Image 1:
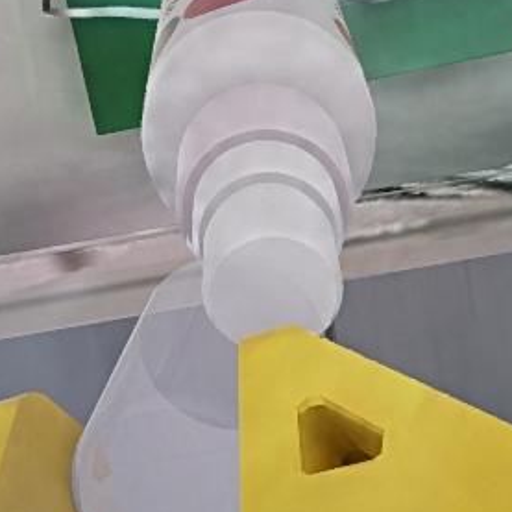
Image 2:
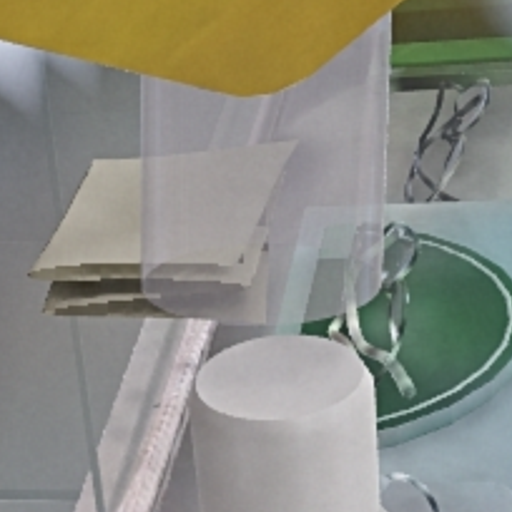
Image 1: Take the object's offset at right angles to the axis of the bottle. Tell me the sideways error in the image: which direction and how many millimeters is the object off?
Left, 4 mm
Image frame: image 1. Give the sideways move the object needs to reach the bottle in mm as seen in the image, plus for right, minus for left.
+4 mm
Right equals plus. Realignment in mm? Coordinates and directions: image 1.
4 mm
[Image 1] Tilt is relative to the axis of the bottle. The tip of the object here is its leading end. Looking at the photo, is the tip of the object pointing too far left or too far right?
It's pointing too far right.
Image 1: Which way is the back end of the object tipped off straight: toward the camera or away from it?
The back end is tipped toward the camera.
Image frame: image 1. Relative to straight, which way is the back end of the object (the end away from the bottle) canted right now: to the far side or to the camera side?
Camera side
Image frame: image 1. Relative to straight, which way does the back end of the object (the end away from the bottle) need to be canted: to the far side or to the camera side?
Far side
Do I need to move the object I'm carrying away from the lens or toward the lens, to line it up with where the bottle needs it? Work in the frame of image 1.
I need to move it toward the lens.
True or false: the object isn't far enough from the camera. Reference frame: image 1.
False
